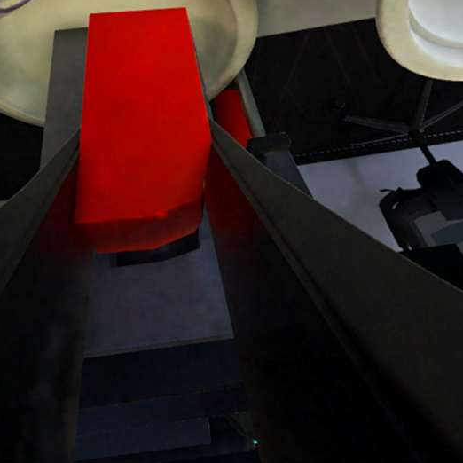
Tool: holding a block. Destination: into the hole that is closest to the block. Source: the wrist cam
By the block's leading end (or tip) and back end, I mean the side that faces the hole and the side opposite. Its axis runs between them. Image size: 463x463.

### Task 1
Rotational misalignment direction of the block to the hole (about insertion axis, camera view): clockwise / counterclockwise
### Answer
clockwise

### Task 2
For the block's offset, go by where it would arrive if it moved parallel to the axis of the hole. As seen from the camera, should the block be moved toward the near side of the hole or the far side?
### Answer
far

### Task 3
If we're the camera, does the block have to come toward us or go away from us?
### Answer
away from us
